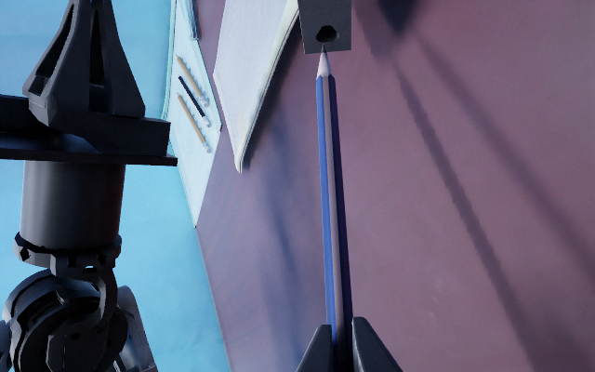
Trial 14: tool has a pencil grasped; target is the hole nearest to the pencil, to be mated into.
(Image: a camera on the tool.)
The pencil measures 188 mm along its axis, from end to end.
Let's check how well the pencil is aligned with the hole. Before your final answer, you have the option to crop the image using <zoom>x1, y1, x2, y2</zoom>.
<zoom>270, 10, 370, 110</zoom>
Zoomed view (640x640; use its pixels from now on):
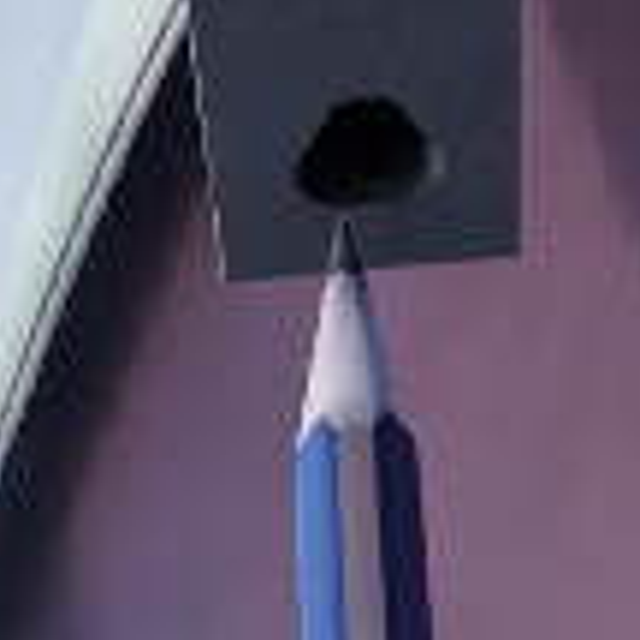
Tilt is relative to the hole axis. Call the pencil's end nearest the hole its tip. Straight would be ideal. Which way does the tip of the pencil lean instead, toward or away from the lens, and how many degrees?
Away from the lens, 5°
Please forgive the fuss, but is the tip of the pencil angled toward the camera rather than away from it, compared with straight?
No
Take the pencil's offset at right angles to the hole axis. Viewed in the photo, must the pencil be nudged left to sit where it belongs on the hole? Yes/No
No
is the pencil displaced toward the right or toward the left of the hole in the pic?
toward the left
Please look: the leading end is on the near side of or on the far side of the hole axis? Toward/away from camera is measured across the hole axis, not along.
Far side
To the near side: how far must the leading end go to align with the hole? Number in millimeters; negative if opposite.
2
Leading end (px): (342, 218)
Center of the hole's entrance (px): (367, 158)
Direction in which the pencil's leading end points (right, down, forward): [-0.01, -0.86, 0.50]
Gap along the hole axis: 2 mm
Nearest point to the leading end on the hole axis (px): (369, 187)
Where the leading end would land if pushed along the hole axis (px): (341, 189)
